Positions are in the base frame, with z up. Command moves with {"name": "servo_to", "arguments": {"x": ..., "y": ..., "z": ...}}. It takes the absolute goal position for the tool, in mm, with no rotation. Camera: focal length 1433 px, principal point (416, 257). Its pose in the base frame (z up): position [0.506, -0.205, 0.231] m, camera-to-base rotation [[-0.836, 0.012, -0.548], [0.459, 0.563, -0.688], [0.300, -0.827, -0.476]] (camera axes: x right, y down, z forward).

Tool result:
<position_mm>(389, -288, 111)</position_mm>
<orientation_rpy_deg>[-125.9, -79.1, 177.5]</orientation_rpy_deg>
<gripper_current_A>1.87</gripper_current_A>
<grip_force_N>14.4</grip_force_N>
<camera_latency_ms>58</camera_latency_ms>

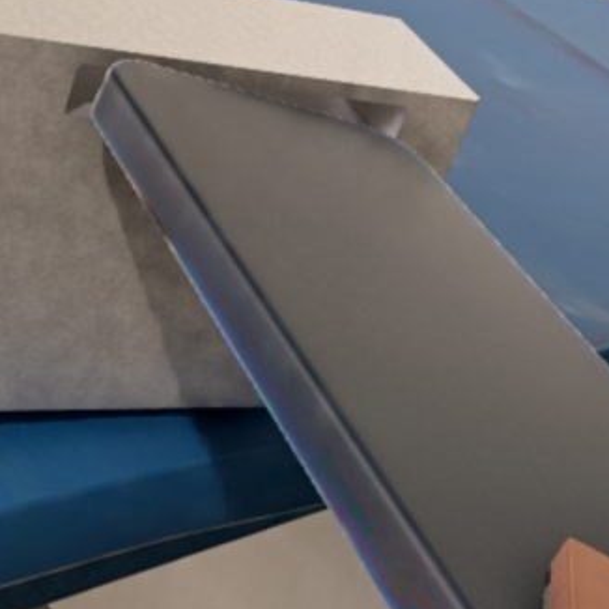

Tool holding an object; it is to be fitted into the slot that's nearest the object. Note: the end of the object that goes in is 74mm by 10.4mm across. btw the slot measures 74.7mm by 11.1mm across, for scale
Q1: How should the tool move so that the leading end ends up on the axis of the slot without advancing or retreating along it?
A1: {"name": "servo_to", "arguments": {"x": 389, "y": -288, "z": 111}}
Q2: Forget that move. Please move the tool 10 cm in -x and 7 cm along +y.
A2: {"name": "servo_to", "arguments": {"x": 289, "y": -218, "z": 111}}
